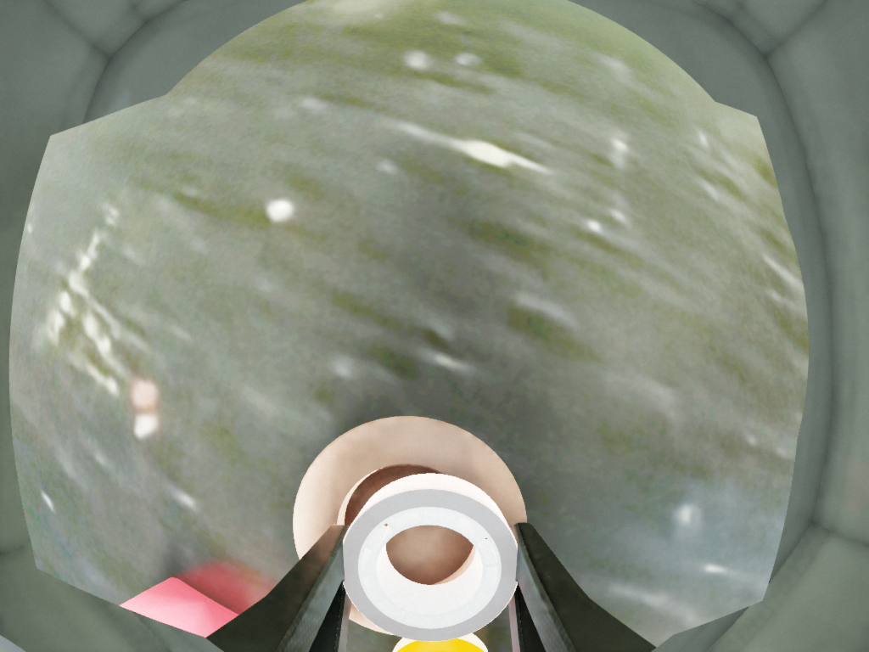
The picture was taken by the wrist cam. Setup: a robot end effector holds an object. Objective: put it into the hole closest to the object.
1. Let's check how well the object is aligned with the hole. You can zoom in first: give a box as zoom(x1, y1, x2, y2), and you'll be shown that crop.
zoom(250, 322, 580, 652)
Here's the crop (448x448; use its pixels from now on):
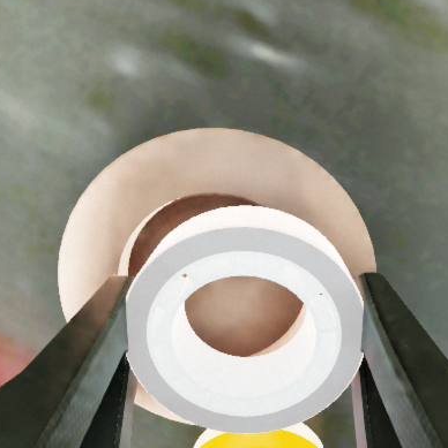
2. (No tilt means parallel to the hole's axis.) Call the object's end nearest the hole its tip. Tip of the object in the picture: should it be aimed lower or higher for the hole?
lower
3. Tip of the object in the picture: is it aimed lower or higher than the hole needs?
higher
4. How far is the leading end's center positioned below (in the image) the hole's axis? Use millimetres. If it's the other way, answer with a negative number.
0.7
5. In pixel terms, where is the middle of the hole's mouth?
(213, 287)
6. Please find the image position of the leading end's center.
(245, 305)
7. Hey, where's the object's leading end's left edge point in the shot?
(140, 300)
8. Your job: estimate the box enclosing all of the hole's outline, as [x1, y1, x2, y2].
[117, 192, 312, 374]
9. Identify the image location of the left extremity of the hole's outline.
(117, 281)
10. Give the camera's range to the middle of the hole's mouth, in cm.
12.9 cm
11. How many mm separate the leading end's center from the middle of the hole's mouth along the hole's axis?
Hard to tell from nearly end-on: roughly 3 to 17 mm. A look from the side would settle it.
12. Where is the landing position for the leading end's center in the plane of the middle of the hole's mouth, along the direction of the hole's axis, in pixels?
(246, 290)
